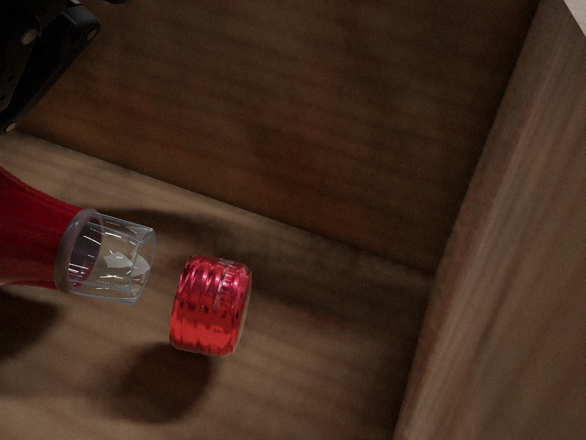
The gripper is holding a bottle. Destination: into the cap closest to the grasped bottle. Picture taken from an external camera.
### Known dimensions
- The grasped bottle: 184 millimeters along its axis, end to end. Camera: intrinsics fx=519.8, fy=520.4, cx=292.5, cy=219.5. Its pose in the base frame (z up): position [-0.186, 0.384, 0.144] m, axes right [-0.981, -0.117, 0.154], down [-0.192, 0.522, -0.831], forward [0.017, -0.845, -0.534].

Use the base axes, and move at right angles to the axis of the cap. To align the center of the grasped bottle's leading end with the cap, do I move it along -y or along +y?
+y

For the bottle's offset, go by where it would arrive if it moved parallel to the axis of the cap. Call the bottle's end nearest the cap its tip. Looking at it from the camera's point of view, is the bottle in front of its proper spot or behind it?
behind

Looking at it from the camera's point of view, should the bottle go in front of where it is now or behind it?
front

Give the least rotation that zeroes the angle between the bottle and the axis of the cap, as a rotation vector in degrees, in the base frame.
[0, 3, 1]

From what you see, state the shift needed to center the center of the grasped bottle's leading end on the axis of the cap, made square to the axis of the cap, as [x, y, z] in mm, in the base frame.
[0.0, 9.1, -1.4]

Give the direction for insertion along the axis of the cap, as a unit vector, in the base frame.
[-1.00, 0.00, -0.01]

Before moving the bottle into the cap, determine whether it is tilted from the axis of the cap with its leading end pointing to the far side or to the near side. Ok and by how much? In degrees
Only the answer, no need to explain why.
Far side, 1°

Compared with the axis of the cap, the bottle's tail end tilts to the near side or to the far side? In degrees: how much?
Near side, 1°

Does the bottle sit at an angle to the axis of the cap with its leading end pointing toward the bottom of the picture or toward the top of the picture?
Down
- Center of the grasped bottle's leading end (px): [141, 266]
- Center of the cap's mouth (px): [183, 299]
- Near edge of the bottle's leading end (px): [131, 263]
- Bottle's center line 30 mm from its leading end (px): [47, 242]
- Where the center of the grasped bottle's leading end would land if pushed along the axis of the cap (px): [192, 277]
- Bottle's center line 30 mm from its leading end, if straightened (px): [47, 246]
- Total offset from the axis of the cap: 9 mm
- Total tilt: 3°
